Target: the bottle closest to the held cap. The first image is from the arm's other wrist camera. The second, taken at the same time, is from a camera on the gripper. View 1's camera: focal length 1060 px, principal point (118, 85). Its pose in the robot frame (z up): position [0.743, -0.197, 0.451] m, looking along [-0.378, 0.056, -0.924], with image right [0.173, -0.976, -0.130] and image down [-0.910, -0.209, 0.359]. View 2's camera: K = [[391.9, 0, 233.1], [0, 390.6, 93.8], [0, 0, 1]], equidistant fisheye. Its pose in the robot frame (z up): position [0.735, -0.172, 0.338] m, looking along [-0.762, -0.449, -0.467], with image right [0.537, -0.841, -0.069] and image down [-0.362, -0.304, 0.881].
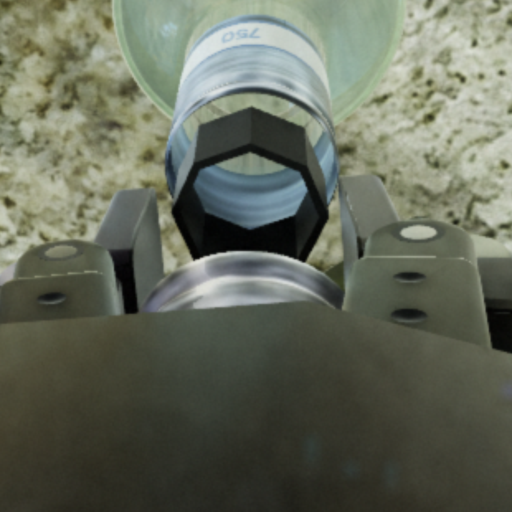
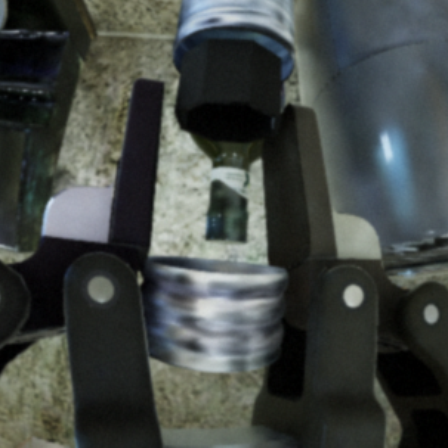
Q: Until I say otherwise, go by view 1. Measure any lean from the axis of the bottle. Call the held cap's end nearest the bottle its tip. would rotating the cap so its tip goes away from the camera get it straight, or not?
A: yes
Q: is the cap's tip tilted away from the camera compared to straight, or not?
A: no
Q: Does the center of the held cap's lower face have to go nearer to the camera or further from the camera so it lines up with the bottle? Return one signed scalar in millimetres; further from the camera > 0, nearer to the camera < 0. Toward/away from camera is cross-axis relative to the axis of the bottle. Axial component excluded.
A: -1.9
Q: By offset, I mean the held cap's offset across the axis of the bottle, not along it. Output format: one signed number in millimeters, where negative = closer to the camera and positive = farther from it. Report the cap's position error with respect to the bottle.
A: 1.9
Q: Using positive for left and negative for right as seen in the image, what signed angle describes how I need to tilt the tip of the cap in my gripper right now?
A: -2°
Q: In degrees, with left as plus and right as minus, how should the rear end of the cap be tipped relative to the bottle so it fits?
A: +2°
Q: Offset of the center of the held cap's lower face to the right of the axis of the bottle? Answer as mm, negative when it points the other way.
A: +0.3
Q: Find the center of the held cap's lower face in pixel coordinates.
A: (247, 338)
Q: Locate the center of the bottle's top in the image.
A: (249, 214)
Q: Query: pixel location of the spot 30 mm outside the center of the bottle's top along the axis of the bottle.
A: (245, 324)
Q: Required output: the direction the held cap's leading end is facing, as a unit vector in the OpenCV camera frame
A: [0.09, -0.48, 0.87]
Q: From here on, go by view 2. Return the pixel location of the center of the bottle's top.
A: (228, 124)
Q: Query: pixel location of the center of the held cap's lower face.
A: (215, 264)
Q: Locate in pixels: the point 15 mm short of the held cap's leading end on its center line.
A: (208, 334)
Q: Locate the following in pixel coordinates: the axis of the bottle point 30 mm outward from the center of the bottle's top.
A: (217, 262)
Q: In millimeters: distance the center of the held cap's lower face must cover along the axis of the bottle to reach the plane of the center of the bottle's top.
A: 30.5 mm
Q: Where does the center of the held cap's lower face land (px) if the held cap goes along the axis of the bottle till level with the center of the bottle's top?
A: (226, 127)
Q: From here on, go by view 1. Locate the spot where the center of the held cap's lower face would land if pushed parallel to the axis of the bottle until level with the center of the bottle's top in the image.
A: (251, 225)
